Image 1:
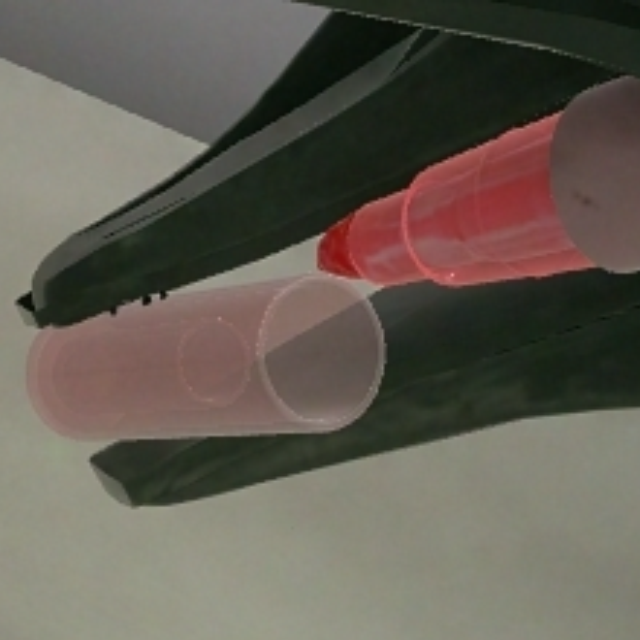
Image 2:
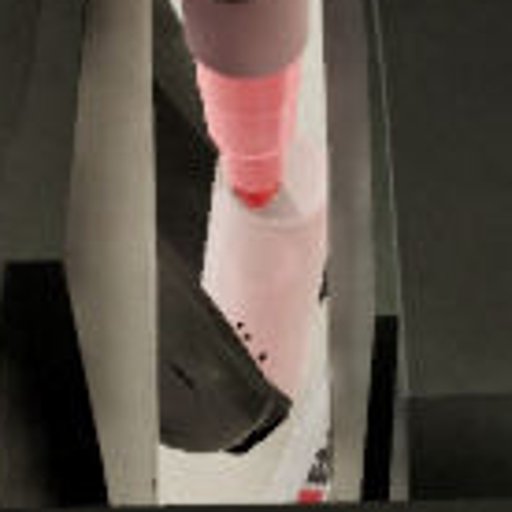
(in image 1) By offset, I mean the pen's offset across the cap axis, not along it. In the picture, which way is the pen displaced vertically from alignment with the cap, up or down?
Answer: Up
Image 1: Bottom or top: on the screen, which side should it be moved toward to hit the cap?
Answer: bottom
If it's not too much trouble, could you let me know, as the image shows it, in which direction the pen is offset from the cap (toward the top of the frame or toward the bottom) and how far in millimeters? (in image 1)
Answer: Toward the top of the frame, 7 mm
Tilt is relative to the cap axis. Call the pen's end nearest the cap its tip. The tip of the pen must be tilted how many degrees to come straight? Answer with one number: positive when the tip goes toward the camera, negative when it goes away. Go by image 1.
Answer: -5.0°
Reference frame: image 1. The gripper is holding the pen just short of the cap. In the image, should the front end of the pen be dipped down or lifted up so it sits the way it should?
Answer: up
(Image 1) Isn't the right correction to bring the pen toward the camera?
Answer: No
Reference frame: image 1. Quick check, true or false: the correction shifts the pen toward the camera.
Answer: False
